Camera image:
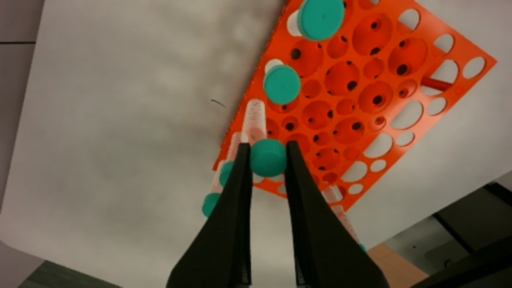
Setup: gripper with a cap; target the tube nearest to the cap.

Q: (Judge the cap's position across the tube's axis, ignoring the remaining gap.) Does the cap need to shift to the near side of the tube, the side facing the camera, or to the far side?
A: near

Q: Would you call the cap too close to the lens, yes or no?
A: No

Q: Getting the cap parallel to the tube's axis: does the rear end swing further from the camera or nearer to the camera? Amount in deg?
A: Nearer, 10°

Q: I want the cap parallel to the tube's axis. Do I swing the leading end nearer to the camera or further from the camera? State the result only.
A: Further
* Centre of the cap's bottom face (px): (267, 152)
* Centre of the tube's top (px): (253, 138)
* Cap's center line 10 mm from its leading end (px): (268, 165)
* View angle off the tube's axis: 27°
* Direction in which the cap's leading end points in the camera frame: [0.02, -0.63, 0.78]
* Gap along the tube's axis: 14.3 mm
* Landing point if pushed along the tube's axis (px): (267, 141)
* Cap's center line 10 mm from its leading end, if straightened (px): (268, 162)
